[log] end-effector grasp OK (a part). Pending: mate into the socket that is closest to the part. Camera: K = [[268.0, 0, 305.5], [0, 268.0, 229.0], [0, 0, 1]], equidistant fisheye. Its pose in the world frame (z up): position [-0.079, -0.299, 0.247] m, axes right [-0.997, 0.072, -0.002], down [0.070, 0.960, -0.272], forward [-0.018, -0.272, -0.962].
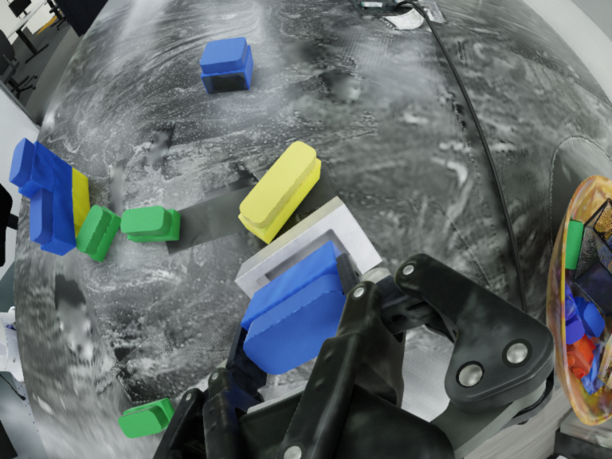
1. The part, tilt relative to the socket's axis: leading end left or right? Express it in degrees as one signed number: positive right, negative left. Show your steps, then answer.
Leading end at [305, 286]
50 mm back along its center line: [301, 331]
If it were straight, that would be at [308, 334]
The difference has a component of 6.9 px left
At about 2.1 px/mm, that's 6.9 / 2.1 = 3.3 mm
Its back end leans asin(3.3 / 50) = 4° that way, so its leading end points right
=> 4
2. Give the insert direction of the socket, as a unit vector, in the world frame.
[0.00, -0.53, -0.85]
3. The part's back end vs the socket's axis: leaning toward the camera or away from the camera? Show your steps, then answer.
If it were straight, the part would be seen about 28° from end-on
It's seen about 26° from end-on
Its back end leans 28 - 26 = 2° toward the camera, so its leading end points away from the camera
=> toward
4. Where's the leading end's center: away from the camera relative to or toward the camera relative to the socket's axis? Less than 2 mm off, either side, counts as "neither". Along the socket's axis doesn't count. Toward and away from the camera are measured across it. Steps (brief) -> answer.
Leading end at [305, 286], socket at [306, 273]
Gap along the axis ≈ 16.5 mm
Pushed straight in, it lands at [304, 274]
Its miss has a component of 1.6 px away from the camera
Scale that way ≈ 1.29 px/mm
Offset = 1.6 / 1.29 = 1.2 mm
=> neither
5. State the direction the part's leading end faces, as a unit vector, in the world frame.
[-0.07, -0.49, -0.87]
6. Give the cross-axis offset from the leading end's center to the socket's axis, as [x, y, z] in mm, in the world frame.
[-1.3, -1.1, 0.7]
